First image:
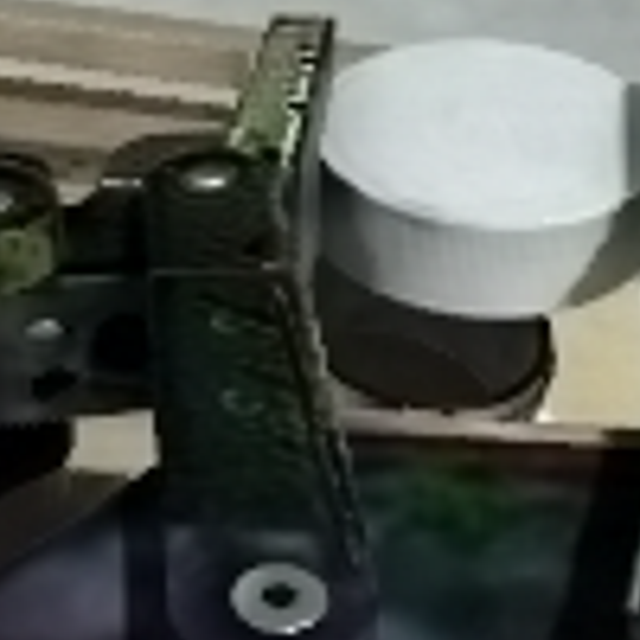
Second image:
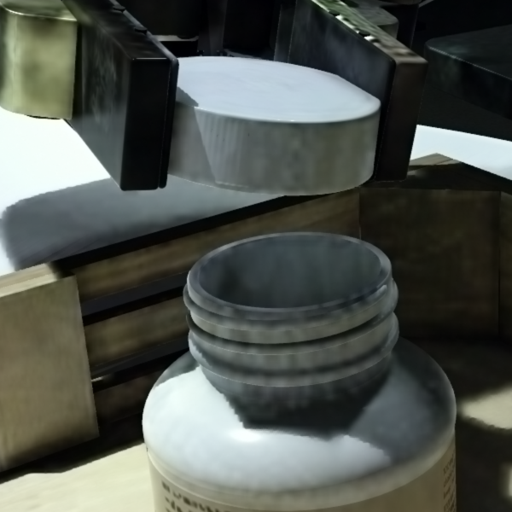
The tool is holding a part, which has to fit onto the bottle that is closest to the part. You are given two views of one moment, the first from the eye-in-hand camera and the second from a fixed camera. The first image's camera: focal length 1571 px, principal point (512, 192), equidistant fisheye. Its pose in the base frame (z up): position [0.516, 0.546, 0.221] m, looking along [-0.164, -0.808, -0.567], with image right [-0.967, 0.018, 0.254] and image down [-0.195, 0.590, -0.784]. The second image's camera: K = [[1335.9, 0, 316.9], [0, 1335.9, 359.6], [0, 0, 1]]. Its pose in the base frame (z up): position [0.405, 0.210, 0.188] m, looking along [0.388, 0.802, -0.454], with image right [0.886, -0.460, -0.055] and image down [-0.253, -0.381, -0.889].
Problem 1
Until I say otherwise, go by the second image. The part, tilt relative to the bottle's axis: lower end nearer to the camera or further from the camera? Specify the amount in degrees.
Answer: nearer, 1°

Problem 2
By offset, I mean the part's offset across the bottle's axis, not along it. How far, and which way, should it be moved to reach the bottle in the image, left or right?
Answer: 4.8 mm right

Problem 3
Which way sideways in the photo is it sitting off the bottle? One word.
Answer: left
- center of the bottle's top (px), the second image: (290, 269)
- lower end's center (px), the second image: (253, 155)
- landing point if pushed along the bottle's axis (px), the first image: (442, 338)
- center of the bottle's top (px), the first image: (416, 310)

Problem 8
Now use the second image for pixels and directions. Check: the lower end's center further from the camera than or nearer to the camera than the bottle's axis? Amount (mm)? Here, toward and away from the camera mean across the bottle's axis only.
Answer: further, 2.6 mm
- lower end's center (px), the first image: (482, 211)
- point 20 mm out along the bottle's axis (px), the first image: (454, 181)

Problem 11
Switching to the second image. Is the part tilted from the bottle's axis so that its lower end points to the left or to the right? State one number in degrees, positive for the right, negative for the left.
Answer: -10
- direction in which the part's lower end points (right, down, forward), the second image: [-0.12, 0.90, 0.42]
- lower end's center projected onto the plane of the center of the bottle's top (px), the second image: (262, 265)
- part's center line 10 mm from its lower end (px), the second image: (259, 96)
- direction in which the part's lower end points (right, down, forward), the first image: [-0.08, 0.84, 0.54]
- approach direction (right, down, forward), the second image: [0.05, 0.89, 0.45]
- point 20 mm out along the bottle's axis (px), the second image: (282, 157)

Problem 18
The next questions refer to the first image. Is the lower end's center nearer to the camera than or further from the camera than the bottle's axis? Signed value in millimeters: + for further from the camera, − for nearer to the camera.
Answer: -3.8

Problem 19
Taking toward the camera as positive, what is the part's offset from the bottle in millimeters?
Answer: 3.8 mm

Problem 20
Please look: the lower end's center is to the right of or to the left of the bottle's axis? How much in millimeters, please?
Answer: right, 3.9 mm

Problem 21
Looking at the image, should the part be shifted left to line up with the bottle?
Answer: Yes
